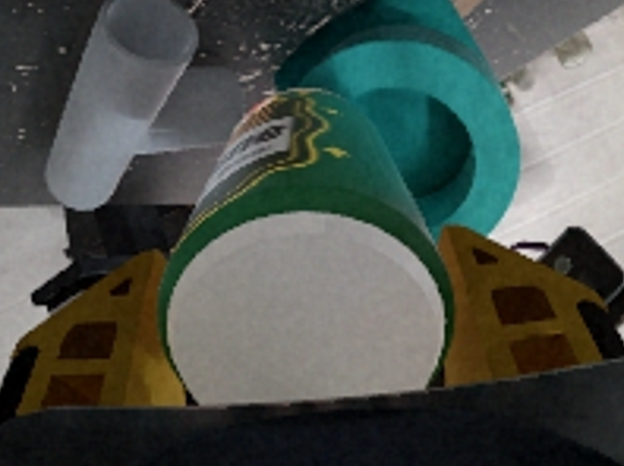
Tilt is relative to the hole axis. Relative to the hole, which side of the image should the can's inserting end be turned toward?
Right
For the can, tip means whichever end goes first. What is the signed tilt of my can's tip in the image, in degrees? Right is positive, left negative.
-10°
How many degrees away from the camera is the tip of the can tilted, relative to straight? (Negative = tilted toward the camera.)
10°
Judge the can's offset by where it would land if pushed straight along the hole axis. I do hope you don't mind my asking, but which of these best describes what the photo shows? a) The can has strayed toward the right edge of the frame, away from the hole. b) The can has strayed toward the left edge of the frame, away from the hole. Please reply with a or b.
b
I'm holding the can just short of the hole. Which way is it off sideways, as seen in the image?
Left.
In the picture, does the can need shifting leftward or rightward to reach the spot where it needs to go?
It needs shifting rightward.
